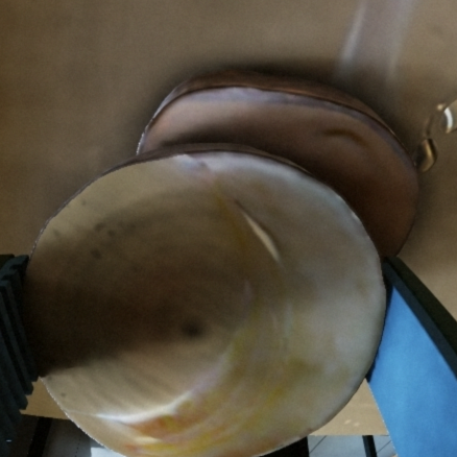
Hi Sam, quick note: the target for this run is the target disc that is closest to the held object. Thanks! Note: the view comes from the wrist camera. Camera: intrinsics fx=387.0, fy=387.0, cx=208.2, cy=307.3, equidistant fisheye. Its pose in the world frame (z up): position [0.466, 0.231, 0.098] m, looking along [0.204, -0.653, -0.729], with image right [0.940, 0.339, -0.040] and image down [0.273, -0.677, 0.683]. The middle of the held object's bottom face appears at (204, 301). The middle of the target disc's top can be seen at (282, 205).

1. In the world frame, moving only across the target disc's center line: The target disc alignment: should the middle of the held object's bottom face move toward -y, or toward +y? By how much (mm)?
22.4 mm +y
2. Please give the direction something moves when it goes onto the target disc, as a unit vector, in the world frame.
[0.00, 0.00, -1.00]
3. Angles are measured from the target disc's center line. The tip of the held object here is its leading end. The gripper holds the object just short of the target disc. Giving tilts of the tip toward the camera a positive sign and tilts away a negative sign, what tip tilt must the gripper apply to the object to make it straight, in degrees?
+18°
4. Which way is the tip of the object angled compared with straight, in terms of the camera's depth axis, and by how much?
Away from the camera, 18°
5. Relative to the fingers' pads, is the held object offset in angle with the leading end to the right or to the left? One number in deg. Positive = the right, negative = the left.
3
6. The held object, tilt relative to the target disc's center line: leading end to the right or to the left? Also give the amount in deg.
2° left
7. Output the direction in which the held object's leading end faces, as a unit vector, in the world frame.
[0.10, -0.30, -0.95]
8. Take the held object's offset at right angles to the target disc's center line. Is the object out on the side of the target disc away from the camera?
Yes
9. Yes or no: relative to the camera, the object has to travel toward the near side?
Yes
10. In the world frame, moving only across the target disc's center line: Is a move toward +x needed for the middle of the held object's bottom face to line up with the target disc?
Yes
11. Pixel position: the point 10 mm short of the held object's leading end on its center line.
(202, 321)
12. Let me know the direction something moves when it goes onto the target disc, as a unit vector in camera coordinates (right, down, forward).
[0.04, -0.68, 0.73]
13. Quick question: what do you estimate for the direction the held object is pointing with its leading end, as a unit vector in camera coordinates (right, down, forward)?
[0.03, -0.42, 0.91]
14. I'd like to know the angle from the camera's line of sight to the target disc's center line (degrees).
29
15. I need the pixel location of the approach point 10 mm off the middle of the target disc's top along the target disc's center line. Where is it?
(288, 227)
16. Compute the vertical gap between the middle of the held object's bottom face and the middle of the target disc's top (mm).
14.7
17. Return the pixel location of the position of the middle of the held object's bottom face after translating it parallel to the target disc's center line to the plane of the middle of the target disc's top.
(207, 263)
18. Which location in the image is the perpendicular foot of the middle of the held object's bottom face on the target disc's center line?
(291, 239)
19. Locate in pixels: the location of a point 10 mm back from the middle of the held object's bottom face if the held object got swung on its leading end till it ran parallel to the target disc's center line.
(202, 333)
